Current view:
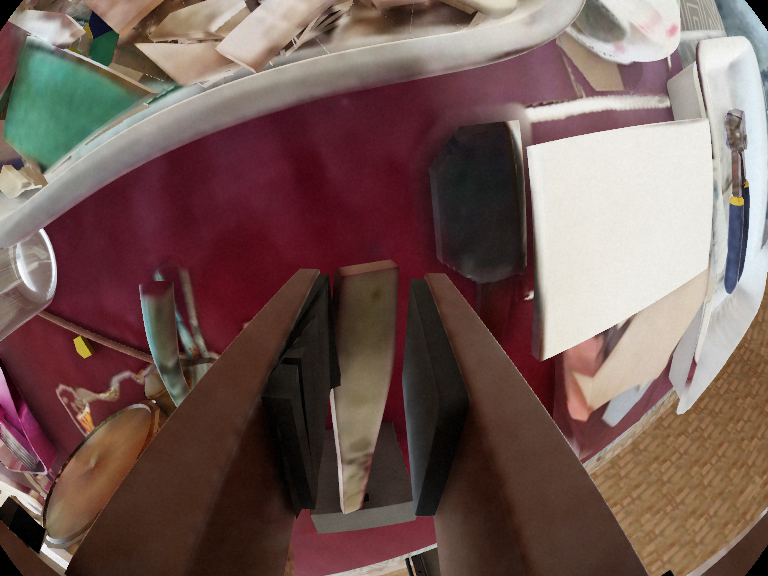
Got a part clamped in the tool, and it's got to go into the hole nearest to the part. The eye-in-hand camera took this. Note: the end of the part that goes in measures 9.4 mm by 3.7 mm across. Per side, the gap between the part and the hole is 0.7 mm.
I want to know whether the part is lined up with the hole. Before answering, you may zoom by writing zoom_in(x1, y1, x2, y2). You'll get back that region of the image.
zoom_in(300, 450, 400, 550)
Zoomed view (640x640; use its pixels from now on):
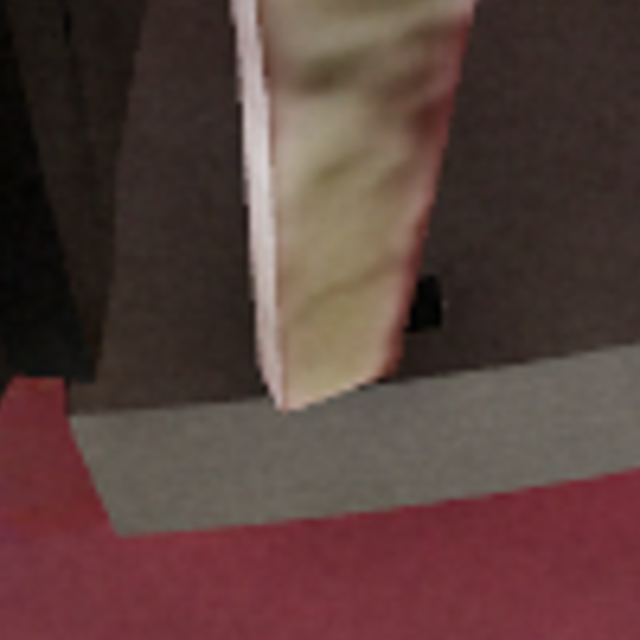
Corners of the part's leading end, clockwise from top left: (260, 370), (375, 330), (397, 371), (281, 413)
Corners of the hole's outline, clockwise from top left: (296, 293), (437, 274), (447, 327), (303, 346)

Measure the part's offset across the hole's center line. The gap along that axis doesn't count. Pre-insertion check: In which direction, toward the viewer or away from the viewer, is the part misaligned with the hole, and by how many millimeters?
Toward the viewer, 9 mm

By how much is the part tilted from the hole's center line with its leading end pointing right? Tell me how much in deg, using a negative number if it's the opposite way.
-6

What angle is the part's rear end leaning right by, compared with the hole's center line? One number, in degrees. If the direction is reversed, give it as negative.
6
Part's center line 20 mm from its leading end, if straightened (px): (296, 221)
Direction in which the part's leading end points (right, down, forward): [-0.10, 0.88, 0.47]
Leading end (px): (328, 371)

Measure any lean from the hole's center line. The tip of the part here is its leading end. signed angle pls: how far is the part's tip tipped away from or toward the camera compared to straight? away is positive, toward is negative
+9°

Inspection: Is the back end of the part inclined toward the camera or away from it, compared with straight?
The back end is inclined 9° toward the camera.
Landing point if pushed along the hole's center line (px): (338, 415)

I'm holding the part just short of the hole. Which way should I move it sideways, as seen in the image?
Right.
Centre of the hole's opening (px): (371, 310)
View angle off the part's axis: 22°

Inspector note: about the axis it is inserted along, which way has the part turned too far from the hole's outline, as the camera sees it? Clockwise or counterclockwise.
counterclockwise

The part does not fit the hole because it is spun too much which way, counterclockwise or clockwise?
counterclockwise
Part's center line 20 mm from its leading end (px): (334, 258)
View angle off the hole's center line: 32°
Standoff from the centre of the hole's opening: 7 mm
